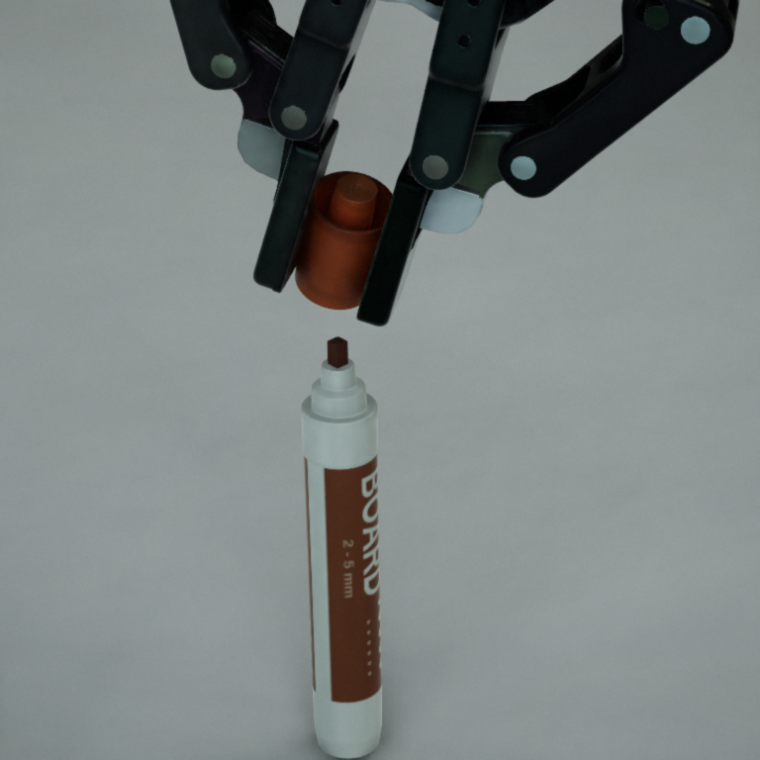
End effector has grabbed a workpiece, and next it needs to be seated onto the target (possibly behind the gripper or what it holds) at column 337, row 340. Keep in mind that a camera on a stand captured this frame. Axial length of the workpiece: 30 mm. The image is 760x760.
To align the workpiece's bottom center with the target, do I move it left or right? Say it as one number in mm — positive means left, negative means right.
0

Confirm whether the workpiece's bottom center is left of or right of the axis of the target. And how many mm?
0 mm

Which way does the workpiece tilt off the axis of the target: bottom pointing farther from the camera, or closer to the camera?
farther

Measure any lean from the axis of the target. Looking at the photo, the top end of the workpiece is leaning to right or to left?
right
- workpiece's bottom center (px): (333, 281)
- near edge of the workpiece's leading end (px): (331, 310)
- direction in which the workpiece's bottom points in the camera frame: [-0.18, 0.66, 0.73]

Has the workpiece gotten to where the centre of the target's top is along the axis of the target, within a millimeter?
no
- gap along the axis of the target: 15 mm
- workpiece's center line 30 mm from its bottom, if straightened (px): (330, 160)
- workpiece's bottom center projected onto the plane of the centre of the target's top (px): (335, 340)
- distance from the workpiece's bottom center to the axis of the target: 0 mm
